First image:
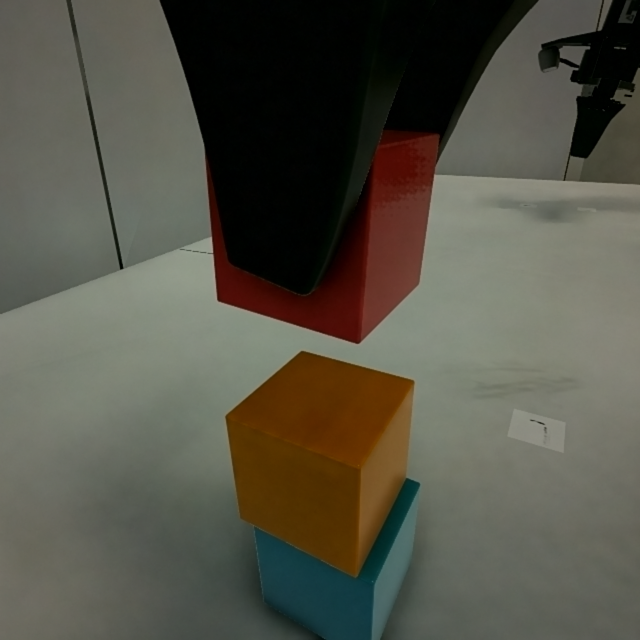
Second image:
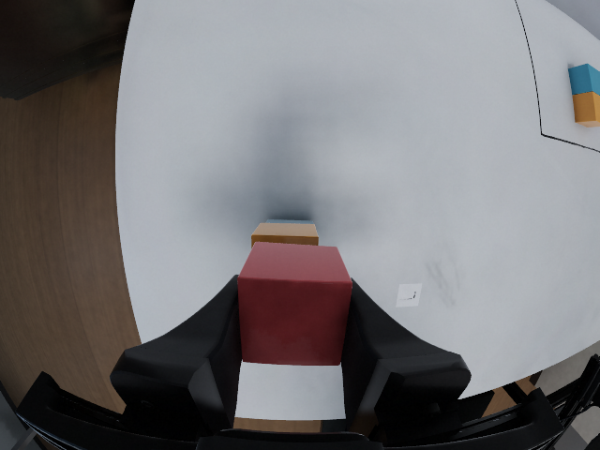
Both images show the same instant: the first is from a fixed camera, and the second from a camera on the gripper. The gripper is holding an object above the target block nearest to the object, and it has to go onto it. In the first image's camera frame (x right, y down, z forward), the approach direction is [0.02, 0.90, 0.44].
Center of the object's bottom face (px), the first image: (323, 293)
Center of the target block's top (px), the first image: (324, 396)
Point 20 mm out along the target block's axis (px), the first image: (323, 334)
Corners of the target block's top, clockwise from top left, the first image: (222, 415), (301, 348), (416, 379), (360, 468)
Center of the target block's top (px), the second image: (284, 267)
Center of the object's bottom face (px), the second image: (294, 281)
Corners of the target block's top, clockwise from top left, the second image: (250, 234), (319, 236), (315, 298), (252, 296)
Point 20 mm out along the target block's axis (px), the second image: (282, 280)
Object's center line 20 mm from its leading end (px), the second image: (294, 301)
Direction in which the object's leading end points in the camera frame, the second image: [-0.01, -0.24, 0.97]
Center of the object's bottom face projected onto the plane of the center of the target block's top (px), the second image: (295, 262)
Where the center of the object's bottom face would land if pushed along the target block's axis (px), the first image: (325, 381)

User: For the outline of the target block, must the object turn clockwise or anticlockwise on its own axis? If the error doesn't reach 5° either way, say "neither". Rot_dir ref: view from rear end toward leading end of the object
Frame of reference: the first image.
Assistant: neither

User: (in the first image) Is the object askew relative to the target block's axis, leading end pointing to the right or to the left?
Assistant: Left

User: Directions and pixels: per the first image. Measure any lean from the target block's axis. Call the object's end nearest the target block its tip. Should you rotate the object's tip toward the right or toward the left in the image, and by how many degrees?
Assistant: Toward the right, 3°

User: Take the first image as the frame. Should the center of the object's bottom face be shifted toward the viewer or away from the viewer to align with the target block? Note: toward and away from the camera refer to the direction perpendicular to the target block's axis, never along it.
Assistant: Toward

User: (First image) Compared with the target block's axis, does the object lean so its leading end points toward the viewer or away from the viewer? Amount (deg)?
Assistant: 1° away

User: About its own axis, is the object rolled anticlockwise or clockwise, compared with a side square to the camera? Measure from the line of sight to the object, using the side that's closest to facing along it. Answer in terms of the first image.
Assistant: Clockwise
